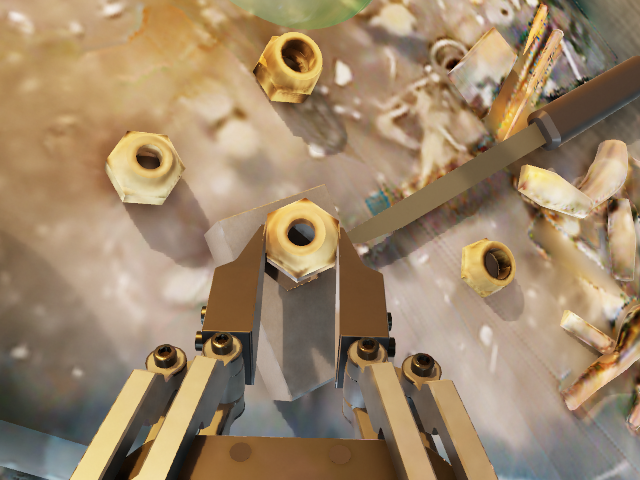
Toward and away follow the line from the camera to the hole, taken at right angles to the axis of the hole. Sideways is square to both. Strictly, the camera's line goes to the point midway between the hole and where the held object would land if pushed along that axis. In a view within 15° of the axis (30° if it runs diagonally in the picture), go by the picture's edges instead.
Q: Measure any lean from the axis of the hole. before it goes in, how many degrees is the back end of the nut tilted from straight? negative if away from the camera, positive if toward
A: +18°
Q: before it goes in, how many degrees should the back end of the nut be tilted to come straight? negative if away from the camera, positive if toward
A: -18°
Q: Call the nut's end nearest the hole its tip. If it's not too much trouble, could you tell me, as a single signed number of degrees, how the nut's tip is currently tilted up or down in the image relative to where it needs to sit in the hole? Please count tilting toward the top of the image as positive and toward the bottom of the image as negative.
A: -10°
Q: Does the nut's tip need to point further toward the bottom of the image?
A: No
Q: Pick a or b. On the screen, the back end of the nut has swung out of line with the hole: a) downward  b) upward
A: b
